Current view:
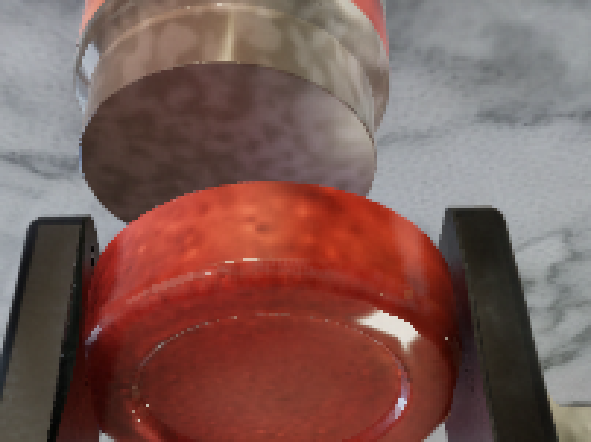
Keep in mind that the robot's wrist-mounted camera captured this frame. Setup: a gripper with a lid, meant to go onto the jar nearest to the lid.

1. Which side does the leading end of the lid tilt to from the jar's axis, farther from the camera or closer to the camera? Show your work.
Leading end at (273, 305)
10 mm back along its center line: (272, 376)
If it were straight, that would be at (272, 380)
The difference has a component of 3.8 px closer to the camera
At about 4.1 px/mm, that's 3.8 / 4.1 = 0.9 mm
Its tail end leans asin(0.9 / 10) = 5° that way, so its leading end points farther from the camera
=> Farther
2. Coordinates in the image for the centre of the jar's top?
(229, 169)
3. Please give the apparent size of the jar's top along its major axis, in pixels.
300
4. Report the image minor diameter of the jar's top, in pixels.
189
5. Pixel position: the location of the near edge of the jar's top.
(229, 61)
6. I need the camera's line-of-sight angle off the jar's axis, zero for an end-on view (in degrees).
51
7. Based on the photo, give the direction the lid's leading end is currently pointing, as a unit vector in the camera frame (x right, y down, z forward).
[-0.04, -0.73, 0.69]
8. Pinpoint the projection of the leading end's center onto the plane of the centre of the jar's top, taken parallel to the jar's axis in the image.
(274, 169)
